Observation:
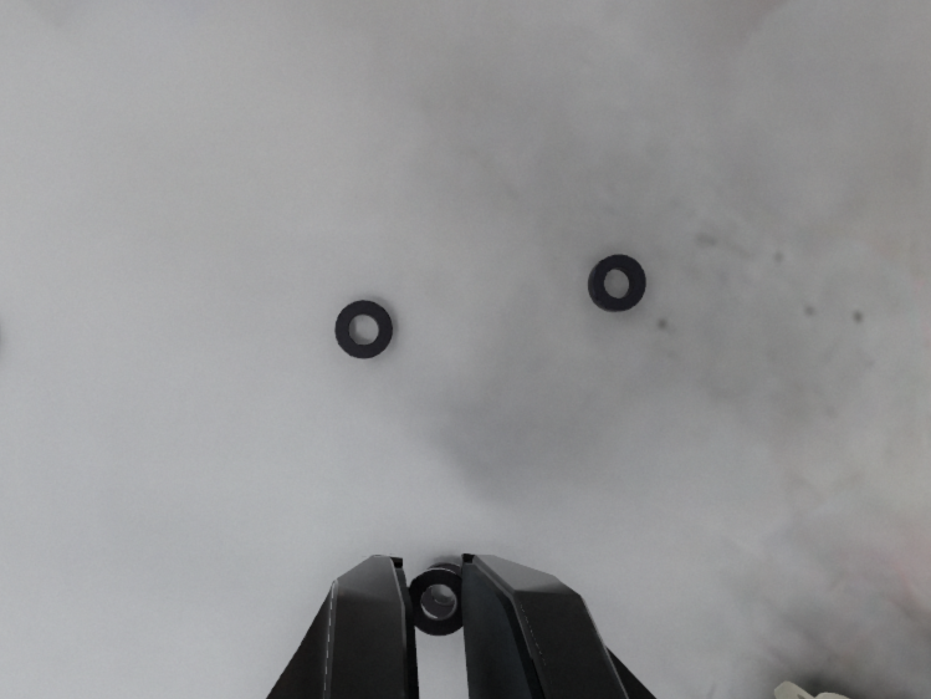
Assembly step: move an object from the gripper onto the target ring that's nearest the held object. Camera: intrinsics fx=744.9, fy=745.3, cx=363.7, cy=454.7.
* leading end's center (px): (437, 600)
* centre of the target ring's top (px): (447, 591)
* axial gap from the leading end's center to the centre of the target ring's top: 18 mm
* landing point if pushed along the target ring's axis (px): (419, 572)

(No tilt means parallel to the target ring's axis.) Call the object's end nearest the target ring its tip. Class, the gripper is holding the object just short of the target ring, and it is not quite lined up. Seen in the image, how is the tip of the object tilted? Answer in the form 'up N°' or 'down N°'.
down 7°

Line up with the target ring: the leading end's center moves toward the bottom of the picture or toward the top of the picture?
down

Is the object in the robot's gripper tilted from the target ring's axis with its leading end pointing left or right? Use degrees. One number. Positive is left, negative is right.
-5
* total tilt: 9 degrees
